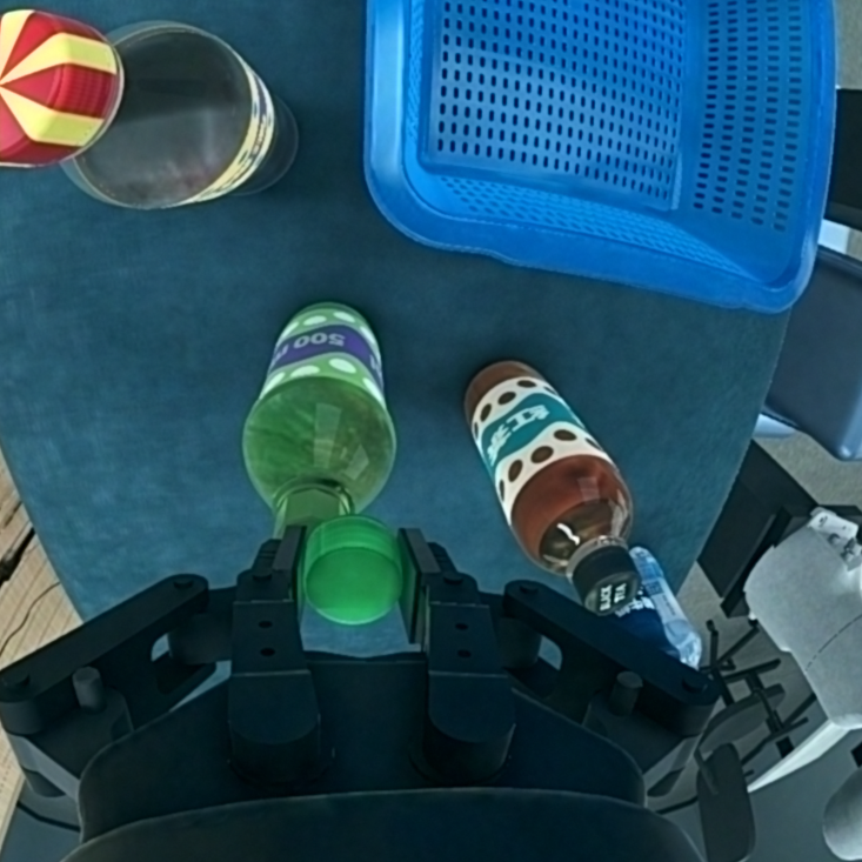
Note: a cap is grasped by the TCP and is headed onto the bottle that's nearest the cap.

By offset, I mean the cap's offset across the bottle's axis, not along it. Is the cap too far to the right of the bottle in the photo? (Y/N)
Y
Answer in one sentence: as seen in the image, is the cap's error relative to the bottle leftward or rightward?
Its error is rightward.
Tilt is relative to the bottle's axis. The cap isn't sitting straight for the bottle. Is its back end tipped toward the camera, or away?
Toward
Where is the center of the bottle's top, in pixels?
(310, 544)
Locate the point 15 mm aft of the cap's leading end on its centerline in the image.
(353, 581)
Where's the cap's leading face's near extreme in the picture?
(355, 513)
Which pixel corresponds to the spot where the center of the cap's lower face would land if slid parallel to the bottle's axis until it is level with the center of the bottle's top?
(352, 545)
